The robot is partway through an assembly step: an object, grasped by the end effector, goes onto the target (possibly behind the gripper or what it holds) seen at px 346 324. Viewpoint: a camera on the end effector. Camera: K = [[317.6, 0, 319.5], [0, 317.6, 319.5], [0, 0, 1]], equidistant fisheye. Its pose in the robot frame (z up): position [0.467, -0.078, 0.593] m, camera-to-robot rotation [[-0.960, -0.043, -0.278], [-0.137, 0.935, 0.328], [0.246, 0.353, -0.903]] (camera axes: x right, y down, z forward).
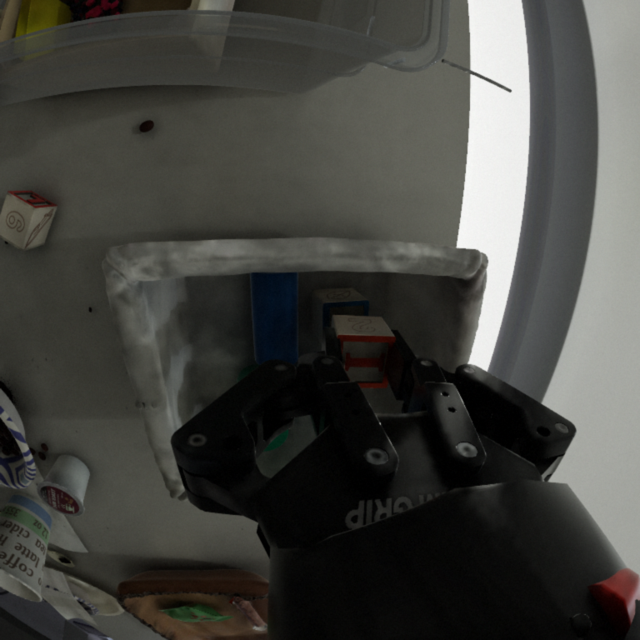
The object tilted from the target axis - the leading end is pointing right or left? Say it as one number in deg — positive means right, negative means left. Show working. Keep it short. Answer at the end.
Leading end at (354, 339)
20 mm back along its center line: (360, 355)
If it were straight, that would be at (367, 355)
The difference has a component of 7.2 px left
At about 1.77 px/mm, that's 7.2 / 1.77 = 4.1 mm
Its tail end leans asin(4.1 / 20) = 12° that way, so its leading end points right
So: +12

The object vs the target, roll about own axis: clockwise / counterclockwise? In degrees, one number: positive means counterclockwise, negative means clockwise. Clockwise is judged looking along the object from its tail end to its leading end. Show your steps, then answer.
Across its leading end, its midline runs from (330, 338) to (379, 340)
Matched to the target, that would run from (330, 340) to (379, 339)
So it's rolled about 3° clockwise
So: -3

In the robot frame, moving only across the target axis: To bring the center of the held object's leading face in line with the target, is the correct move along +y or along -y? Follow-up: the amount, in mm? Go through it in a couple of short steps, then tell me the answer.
Move right ≈ -0.9 mm, along [-0.99, -0.14, 0.00]
Move down in the image ≈ -4.3 mm, along [-0.14, 0.99, 0.00]
y: -0.9 × -0.14 + -4.3 × 0.99 = -4.1 mm
So: -y, 4.1 mm

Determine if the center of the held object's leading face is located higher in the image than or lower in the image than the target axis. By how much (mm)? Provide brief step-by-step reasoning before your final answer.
Leading end at (354, 339), target at (346, 324)
Gap along the axis ≈ 14.1 mm
Pushed straight on, it lands at (347, 330)
Its miss has a component of 6.4 px down in the image
Scale that way ≈ 1.49 px/mm
Offset = 6.4 / 1.49 = 4.3 mm
So: Lower, 4.3 mm

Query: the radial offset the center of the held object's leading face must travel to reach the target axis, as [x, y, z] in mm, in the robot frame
[1.5, -4.1, 0.0]

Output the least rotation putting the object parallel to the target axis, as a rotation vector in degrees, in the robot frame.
[1, -12, 0]

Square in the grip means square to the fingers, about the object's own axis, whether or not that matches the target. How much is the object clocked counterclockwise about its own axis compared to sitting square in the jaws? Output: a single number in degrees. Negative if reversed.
0

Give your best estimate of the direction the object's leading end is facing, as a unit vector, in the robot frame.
[-0.20, -0.01, -0.98]

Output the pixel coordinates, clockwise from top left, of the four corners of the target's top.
(322, 303), (369, 299), (366, 343), (322, 348)

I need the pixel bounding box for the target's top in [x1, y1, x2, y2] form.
[322, 299, 369, 348]

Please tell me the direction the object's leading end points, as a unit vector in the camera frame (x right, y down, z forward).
[-0.04, -0.35, 0.94]
